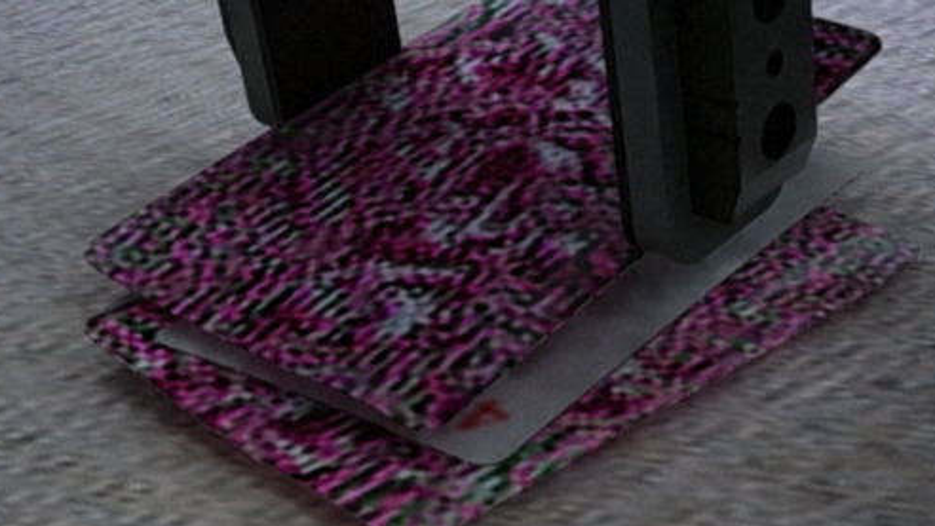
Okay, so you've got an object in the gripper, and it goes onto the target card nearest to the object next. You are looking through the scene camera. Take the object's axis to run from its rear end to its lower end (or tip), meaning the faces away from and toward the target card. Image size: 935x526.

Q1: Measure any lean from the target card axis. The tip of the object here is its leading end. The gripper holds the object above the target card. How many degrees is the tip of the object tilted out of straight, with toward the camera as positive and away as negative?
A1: -8°

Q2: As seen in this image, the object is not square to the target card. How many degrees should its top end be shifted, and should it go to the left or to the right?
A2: 6 degrees, to the right

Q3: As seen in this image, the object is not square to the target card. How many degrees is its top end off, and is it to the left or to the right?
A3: 6 degrees, to the left

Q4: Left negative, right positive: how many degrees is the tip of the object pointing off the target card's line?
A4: 6°
